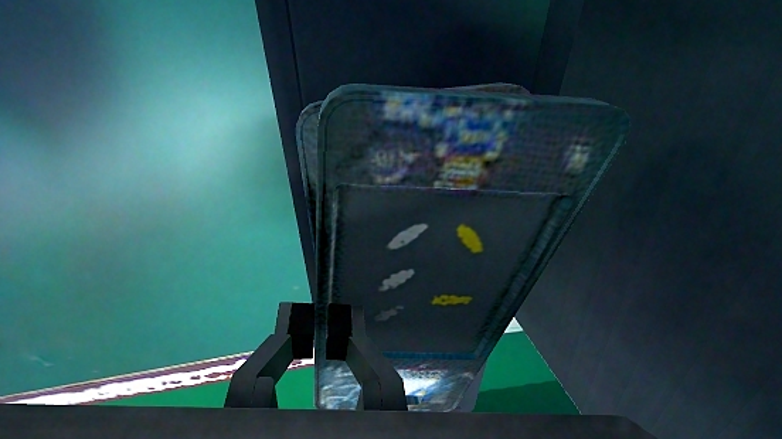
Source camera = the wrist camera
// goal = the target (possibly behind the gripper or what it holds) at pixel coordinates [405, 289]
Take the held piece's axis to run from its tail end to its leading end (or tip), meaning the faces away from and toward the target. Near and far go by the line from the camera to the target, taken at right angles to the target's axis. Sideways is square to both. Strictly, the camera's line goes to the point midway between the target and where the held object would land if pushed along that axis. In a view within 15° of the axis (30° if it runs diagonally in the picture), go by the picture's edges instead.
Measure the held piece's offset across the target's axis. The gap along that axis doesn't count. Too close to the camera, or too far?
Too close.
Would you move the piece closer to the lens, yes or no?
No
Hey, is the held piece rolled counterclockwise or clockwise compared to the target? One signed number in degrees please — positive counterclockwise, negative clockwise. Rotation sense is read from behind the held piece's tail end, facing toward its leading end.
-8
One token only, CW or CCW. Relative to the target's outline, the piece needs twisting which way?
CCW
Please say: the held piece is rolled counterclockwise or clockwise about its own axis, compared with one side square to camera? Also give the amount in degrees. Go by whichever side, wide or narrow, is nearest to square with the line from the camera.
21° clockwise
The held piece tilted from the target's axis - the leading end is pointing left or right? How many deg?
2° right
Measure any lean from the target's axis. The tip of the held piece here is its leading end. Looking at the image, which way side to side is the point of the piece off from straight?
Right
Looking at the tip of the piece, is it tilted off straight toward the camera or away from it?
Toward
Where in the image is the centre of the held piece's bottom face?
(409, 302)
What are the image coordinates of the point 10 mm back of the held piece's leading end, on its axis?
(413, 319)
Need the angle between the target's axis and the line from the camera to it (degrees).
42
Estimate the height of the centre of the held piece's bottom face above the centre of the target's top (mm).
13.7
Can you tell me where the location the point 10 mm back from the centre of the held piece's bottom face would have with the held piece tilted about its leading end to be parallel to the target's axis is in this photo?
(414, 318)
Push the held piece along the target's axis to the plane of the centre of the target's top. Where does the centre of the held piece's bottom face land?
(403, 284)
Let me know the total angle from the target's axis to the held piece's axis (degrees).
5
